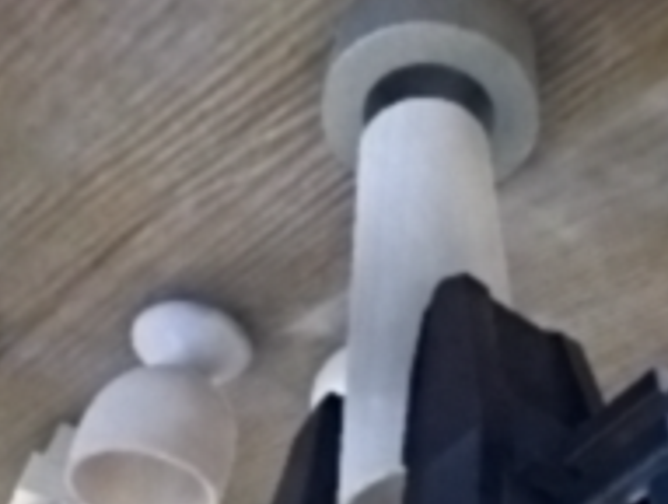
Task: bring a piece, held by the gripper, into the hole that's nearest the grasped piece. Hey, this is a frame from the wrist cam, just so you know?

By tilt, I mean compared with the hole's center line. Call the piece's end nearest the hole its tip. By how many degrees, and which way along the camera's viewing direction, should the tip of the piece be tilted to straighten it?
3° toward the camera
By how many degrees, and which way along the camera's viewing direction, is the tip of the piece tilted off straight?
3° away from the camera
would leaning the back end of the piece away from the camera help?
yes
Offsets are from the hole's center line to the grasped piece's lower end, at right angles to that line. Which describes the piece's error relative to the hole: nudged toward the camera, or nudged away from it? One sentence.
It's nudged away from the camera.
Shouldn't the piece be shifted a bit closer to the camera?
Yes
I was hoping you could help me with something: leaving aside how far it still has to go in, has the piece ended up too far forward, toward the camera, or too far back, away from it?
back
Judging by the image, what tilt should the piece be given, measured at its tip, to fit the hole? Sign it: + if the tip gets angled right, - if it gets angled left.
5°
